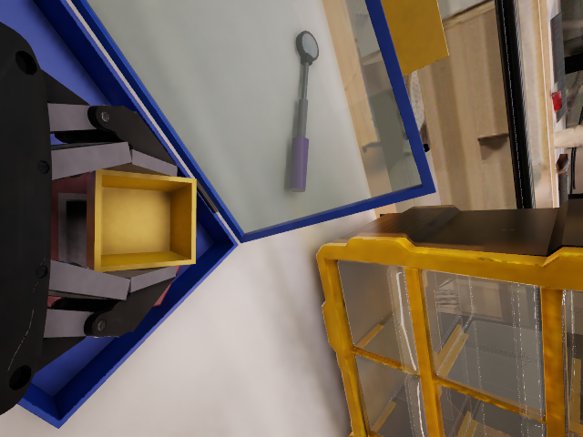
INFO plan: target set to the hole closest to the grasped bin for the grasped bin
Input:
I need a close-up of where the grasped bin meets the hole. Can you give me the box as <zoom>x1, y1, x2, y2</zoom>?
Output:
<zoom>0, 120, 230, 350</zoom>
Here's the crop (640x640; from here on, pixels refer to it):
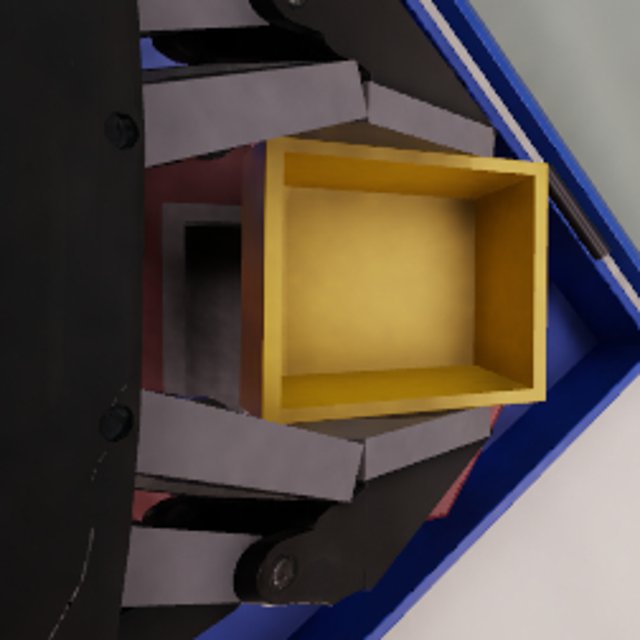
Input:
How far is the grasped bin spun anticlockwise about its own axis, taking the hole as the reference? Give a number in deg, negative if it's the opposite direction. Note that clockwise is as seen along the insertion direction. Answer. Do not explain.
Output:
-1
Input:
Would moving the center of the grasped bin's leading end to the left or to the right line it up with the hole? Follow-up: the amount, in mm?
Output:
Left, 3.9 mm
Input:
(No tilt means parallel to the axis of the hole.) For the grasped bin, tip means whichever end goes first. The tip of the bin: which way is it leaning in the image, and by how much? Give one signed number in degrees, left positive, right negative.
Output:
-4°
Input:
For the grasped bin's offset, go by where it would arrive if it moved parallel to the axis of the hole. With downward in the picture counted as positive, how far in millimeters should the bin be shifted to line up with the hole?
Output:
+11.6 mm
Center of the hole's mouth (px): (323, 335)
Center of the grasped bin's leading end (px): (379, 281)
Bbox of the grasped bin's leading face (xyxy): [239, 155, 496, 406]
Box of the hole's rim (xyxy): [184, 220, 438, 463]
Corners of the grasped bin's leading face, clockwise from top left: (242, 155), (496, 177), (494, 387), (239, 406)
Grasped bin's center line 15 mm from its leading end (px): (399, 281)
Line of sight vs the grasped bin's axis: 13 deg
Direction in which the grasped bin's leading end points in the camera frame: [-0.65, 0.01, 0.76]
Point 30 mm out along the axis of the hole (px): (365, 341)
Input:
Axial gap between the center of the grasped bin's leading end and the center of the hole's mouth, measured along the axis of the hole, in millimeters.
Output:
Unclear from nearly end-on: about 20 to 42 mm. A look from the side would help.
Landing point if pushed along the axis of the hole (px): (343, 282)
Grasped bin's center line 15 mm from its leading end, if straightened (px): (405, 281)
